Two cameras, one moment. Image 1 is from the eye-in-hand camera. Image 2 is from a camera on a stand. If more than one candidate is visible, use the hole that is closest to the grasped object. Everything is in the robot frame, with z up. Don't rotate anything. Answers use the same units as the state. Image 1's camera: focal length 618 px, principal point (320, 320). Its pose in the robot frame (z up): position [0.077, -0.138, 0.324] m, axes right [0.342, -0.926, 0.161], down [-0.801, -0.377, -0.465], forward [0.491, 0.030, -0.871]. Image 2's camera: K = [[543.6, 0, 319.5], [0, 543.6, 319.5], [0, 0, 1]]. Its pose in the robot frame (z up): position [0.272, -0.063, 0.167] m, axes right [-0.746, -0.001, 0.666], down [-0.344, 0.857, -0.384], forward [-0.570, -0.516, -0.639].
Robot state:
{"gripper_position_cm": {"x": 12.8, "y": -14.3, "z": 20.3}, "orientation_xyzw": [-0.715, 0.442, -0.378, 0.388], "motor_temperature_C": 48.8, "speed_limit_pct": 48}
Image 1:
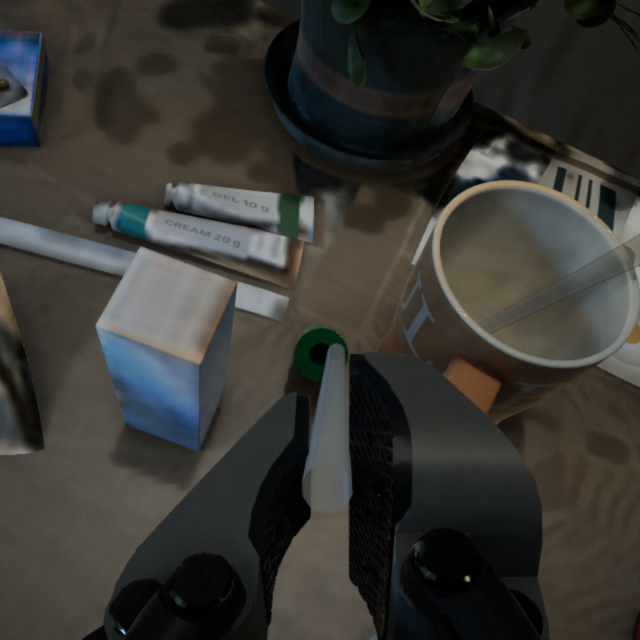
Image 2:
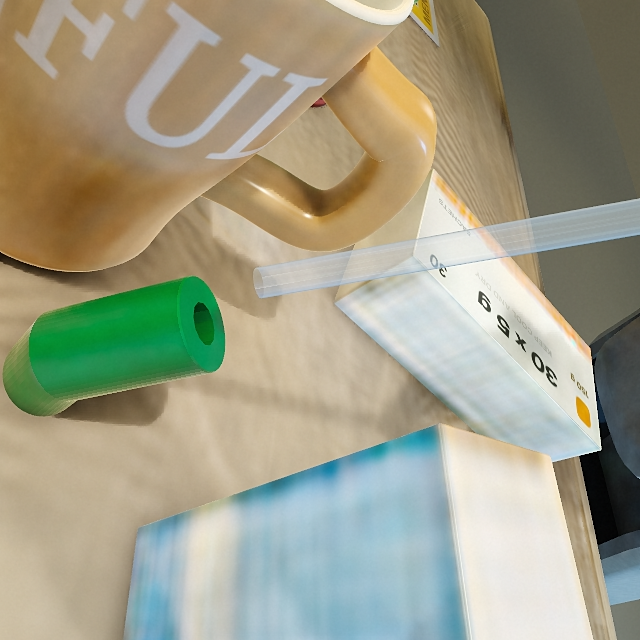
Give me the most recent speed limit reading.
48%

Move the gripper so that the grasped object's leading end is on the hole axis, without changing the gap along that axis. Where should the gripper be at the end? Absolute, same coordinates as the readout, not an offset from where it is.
{"x": 12.3, "y": -13.8, "z": 20.0}

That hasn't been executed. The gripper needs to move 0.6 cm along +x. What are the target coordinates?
{"x": 13.4, "y": -14.3, "z": 20.3}
